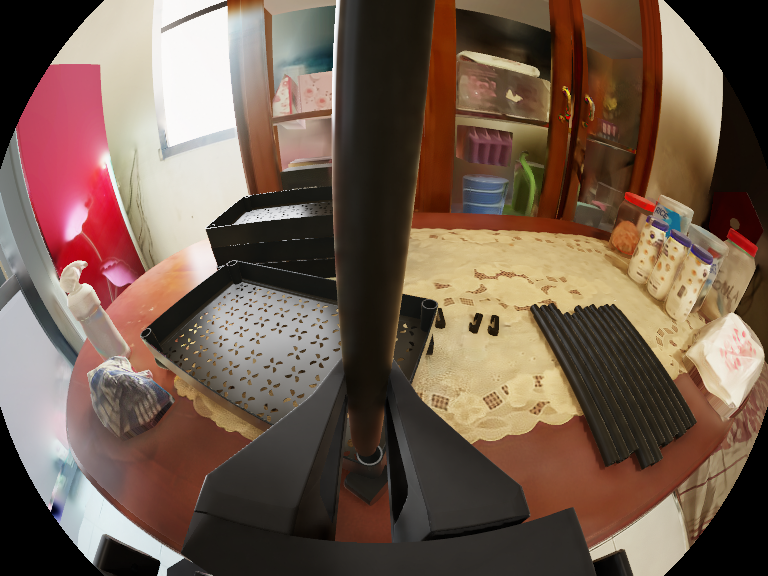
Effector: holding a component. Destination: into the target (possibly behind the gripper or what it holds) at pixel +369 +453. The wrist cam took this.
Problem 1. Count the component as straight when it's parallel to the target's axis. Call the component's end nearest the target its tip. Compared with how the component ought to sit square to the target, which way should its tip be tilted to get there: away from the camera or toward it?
Toward it
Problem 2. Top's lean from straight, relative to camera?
6.2° toward the camera.
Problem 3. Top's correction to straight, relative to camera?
6.2° away from the camera.
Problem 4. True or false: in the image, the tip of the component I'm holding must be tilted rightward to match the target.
True
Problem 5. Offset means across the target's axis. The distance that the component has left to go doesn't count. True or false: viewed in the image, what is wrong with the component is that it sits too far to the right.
False
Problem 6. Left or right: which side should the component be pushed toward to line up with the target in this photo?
right
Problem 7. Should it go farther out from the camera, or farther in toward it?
Farther in toward the camera, 1.9 mm.
